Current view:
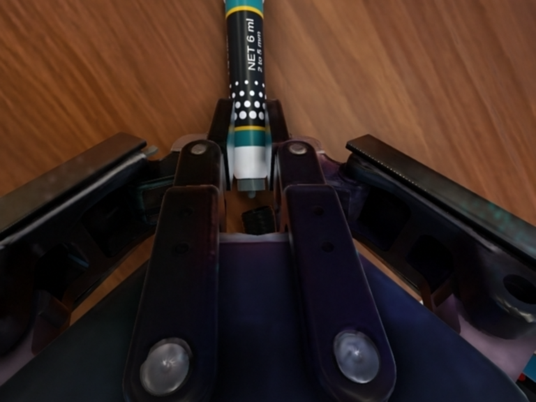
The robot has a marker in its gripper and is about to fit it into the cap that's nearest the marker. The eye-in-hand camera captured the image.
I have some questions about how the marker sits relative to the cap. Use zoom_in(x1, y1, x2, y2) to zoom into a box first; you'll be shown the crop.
zoom_in(190, 80, 330, 220)
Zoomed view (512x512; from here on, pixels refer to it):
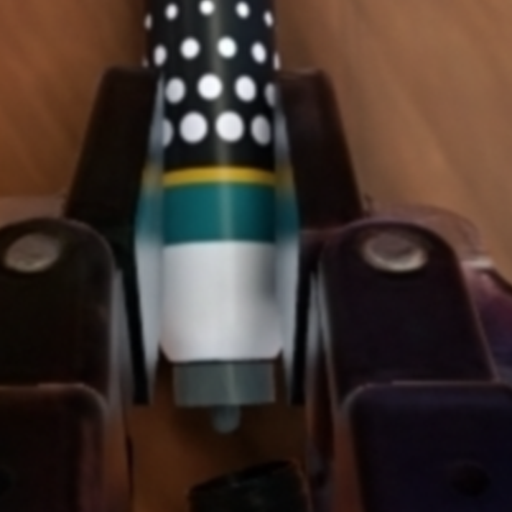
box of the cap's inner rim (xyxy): [188, 460, 293, 493]
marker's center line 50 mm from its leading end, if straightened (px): (113, 41)
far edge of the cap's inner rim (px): (238, 470)
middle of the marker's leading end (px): (226, 432)
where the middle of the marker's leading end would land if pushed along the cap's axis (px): (238, 477)
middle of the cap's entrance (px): (240, 476)
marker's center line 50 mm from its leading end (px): (209, 30)
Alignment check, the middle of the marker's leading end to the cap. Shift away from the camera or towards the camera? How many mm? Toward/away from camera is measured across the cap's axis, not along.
Unclear from this view: probably between 9.0 mm towards and 3.0 mm away. A closer look or another angle would help.
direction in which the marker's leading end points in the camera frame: [0.04, 1.00, 0.07]
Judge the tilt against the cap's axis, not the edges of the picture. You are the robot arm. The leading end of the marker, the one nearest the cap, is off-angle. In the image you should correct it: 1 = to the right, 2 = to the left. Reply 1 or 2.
1
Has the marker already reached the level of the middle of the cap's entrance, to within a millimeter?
no
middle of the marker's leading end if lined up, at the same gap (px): (227, 432)
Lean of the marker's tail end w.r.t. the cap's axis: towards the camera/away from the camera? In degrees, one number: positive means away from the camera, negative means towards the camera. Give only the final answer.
1
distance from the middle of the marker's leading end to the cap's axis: 0.3 mm
